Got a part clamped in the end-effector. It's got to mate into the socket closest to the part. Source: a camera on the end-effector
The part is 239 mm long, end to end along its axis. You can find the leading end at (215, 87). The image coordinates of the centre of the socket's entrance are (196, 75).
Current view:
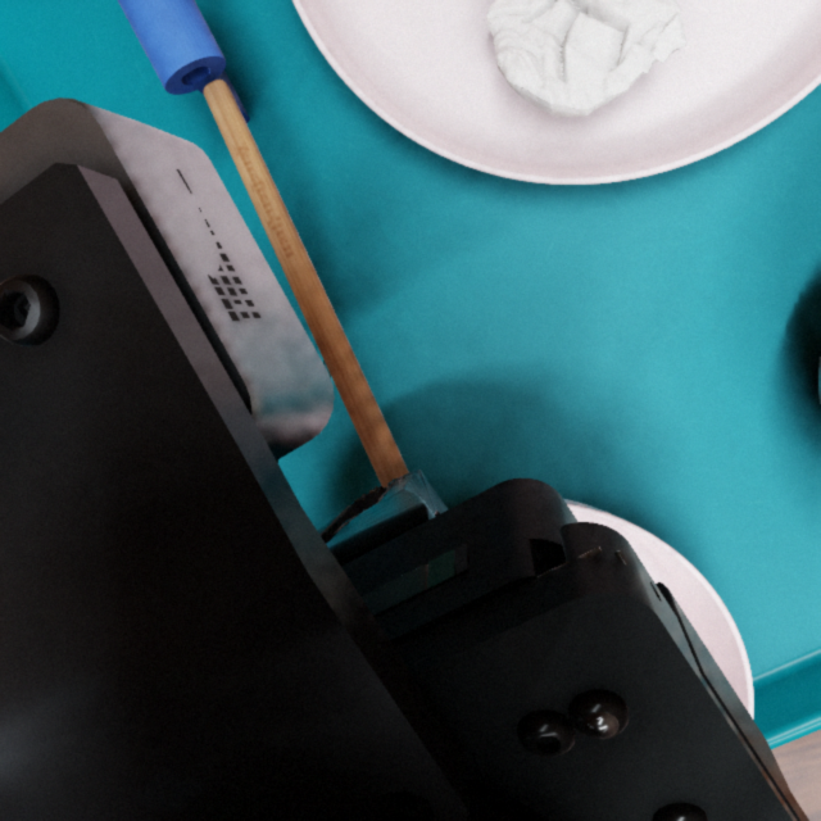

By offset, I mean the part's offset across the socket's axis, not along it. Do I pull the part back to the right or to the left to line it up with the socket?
left
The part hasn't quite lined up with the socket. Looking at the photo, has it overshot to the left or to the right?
It has overshot to the right.
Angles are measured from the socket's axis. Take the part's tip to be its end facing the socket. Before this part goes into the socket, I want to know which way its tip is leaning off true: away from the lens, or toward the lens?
Away from the lens
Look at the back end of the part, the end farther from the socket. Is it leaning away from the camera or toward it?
Toward it
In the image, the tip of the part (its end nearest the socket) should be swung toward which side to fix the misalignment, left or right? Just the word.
left
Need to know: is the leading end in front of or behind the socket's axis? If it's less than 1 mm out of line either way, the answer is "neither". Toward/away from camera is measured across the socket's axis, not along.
behind
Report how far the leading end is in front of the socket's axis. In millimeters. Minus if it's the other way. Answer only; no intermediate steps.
-4
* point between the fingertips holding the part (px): (409, 501)
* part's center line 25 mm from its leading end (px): (249, 161)
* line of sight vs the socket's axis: 68.0°
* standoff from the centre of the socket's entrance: 3 mm
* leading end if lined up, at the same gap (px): (202, 87)
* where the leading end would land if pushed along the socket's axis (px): (209, 76)
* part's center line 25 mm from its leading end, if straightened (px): (258, 171)
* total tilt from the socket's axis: 18.1°
